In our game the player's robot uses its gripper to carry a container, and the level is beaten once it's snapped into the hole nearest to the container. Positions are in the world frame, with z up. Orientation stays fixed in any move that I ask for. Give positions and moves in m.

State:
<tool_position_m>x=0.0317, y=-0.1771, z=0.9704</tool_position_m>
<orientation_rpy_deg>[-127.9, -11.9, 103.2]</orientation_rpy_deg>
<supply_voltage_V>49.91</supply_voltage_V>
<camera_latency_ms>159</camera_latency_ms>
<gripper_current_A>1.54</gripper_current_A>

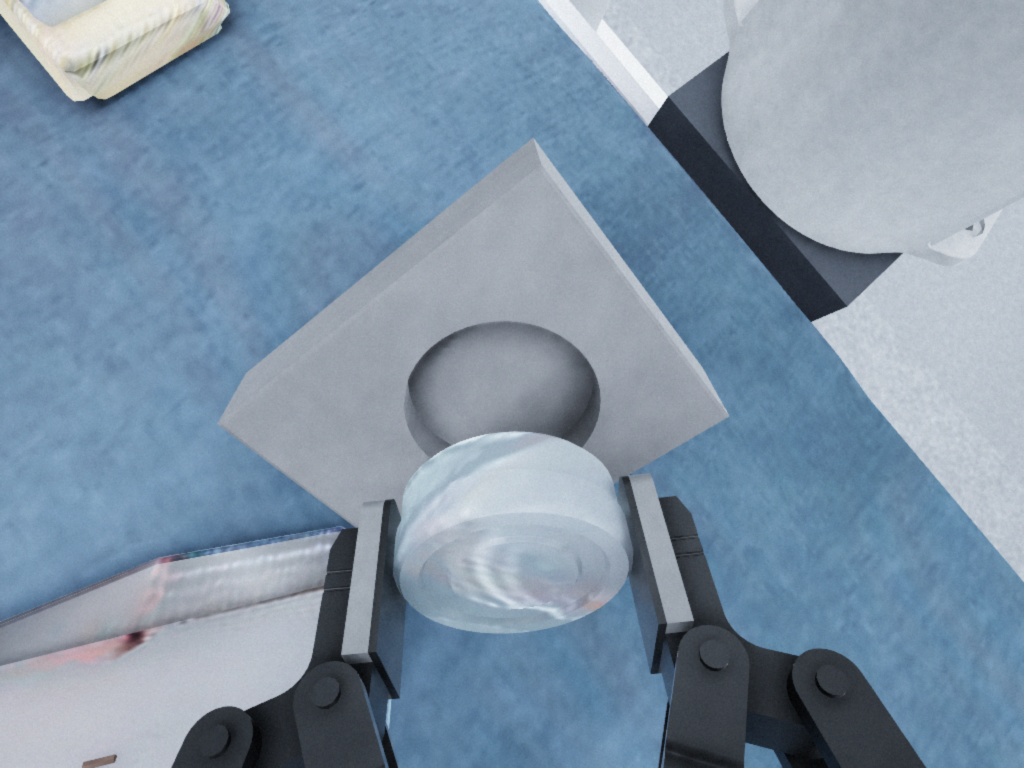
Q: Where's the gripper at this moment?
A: x=0.0317, y=-0.1771, z=0.9704
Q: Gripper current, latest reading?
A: 1.54 A
